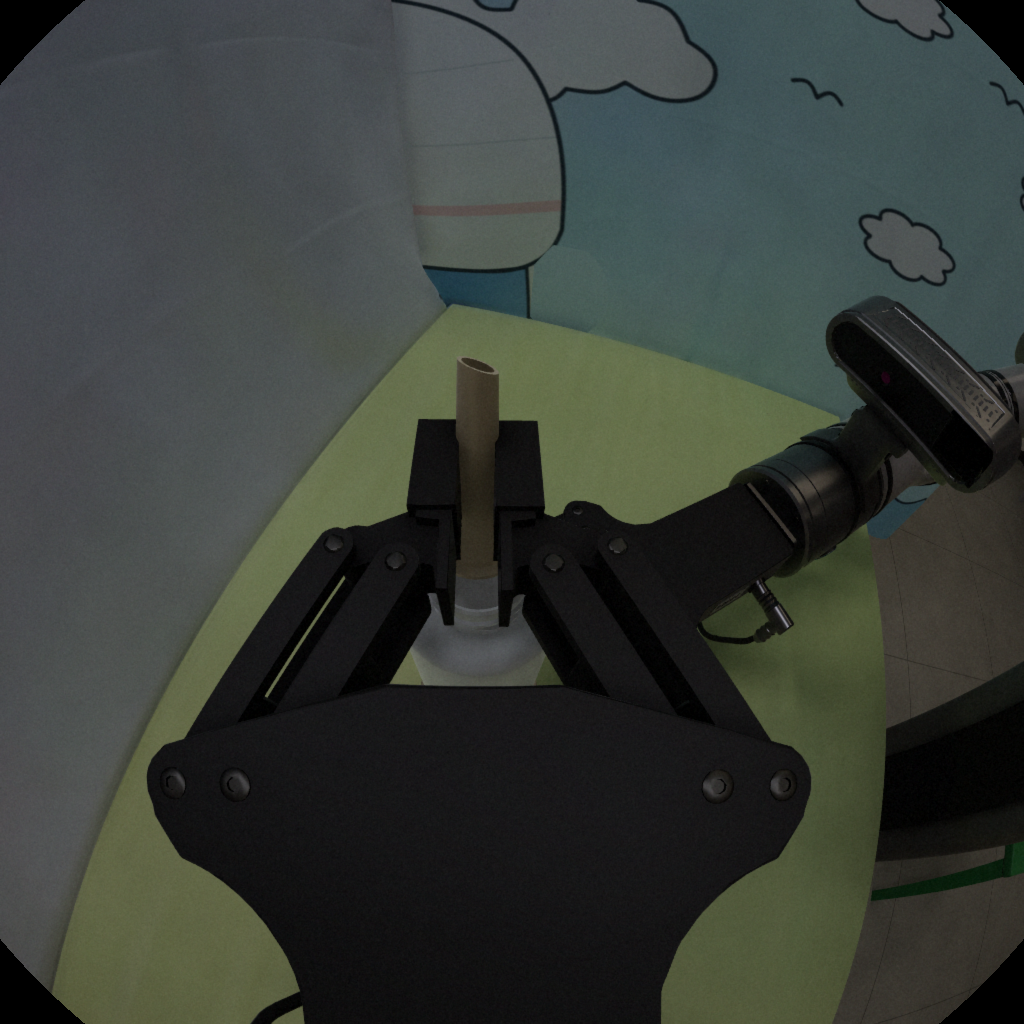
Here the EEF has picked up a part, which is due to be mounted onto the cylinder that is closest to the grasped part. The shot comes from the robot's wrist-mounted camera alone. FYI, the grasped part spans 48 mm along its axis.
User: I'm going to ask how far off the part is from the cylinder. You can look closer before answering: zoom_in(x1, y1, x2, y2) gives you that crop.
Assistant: zoom_in(320, 290, 700, 670)
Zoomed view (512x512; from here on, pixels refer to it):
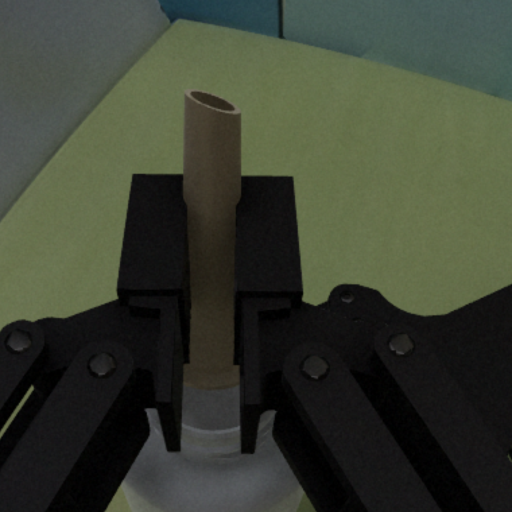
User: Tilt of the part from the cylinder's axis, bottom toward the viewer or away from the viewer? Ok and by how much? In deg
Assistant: 2° toward
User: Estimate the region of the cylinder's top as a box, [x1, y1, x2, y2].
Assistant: [142, 314, 284, 437]
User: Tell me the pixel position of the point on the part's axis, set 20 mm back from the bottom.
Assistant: (211, 255)
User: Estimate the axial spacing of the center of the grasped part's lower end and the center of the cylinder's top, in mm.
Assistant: 1
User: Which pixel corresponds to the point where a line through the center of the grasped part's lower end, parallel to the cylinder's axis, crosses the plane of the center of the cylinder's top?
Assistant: (211, 339)
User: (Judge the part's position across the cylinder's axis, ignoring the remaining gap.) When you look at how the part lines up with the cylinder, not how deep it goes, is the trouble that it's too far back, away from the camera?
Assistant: Yes
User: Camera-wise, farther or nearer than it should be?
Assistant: Farther
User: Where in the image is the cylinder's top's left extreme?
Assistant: (142, 371)
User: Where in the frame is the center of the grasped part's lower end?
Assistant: (211, 335)
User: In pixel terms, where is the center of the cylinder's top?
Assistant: (213, 372)
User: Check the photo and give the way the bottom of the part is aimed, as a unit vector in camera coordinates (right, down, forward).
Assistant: [-0.06, 0.63, 0.78]
